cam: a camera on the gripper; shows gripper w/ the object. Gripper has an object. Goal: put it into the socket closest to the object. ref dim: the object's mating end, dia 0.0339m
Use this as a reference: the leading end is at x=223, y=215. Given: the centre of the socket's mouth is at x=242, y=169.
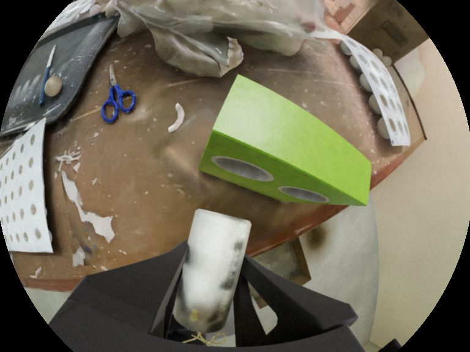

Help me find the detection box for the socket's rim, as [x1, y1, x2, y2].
[215, 158, 269, 179]
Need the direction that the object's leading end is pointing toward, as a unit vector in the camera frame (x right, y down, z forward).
[0.22, -0.93, 0.28]
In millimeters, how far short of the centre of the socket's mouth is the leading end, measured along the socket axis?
29.8 mm
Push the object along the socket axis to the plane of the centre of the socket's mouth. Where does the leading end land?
x=239, y=168
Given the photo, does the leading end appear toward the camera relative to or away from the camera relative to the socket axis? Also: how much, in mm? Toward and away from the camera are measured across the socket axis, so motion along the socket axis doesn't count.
Unclear from this view: somewhere between 10.0 mm toward and 1.0 mm away. I'd look again from closer, or from another side.
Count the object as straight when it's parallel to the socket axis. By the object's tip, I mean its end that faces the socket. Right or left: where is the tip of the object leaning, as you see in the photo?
left
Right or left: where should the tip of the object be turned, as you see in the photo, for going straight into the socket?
right
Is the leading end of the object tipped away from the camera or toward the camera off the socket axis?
Away
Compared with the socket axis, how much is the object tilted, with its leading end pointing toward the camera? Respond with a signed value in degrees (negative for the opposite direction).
-5.7
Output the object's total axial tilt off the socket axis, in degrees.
7.7 deg
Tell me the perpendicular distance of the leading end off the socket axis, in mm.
1.7 mm
